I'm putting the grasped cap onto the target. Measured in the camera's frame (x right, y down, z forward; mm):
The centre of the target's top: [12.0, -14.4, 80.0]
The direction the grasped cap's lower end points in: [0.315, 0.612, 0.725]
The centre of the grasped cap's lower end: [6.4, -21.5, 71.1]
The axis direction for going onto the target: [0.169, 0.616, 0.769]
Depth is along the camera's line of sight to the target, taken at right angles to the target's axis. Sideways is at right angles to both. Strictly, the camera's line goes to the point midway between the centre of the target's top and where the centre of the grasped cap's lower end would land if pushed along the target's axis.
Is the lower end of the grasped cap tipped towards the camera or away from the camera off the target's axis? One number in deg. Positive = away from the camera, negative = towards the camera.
-1.3
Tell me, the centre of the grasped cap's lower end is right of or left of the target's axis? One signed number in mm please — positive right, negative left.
-4
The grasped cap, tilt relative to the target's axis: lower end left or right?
Right
